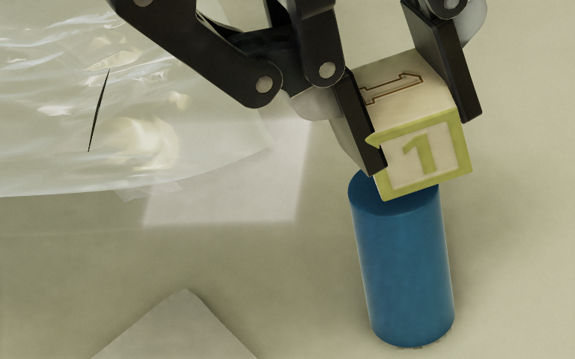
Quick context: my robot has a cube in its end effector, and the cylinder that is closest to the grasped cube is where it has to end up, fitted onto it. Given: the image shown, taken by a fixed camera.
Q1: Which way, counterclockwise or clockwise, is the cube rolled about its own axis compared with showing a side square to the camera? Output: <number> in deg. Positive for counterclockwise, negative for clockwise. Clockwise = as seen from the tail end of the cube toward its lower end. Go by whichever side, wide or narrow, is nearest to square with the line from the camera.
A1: 4
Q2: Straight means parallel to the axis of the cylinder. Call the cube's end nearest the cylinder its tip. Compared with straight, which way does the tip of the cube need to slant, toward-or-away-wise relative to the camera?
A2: Toward the camera
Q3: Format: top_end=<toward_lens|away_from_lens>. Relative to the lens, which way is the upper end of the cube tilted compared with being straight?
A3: top_end=toward_lens
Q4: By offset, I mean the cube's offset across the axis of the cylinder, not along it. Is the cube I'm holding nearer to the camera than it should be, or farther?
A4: It's farther than it should be.
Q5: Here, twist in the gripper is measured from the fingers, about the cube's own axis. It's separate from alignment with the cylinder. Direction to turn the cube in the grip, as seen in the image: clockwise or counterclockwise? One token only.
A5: counterclockwise
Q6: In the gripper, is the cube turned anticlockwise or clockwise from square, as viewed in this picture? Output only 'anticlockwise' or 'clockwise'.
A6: clockwise
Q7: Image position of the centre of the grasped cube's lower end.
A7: (414, 154)
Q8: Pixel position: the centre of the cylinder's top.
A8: (392, 185)
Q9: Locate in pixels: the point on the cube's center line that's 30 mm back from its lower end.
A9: (395, 88)
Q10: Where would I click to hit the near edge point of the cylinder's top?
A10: (396, 216)
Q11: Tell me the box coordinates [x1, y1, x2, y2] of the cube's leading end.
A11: [357, 106, 474, 204]
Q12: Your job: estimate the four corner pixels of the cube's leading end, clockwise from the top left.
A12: (357, 137), (444, 106), (474, 172), (383, 204)
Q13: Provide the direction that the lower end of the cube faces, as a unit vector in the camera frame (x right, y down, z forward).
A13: [0.24, 0.65, 0.72]
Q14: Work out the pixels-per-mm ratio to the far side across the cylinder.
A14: 2.1
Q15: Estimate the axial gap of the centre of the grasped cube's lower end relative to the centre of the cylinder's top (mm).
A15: 10.3 mm
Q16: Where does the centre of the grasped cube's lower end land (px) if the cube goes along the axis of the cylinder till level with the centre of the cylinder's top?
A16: (418, 179)
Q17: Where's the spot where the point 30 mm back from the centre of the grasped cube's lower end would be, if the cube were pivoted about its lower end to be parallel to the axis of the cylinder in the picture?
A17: (404, 78)
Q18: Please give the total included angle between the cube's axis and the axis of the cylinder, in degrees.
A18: 9°
